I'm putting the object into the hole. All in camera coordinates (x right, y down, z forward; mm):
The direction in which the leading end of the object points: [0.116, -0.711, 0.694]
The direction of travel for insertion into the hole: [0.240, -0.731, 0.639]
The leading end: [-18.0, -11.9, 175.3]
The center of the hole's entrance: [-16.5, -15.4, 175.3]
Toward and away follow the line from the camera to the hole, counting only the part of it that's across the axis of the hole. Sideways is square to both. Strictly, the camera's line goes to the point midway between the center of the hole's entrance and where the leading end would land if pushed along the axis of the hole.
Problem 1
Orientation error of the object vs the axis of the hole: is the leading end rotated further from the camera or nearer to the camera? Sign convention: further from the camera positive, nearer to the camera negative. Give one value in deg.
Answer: 5.5
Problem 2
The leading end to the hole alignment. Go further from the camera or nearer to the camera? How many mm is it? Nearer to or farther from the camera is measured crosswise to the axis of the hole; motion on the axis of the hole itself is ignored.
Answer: 2 mm nearer
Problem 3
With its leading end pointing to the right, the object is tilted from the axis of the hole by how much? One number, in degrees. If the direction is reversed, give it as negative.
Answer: -5.6
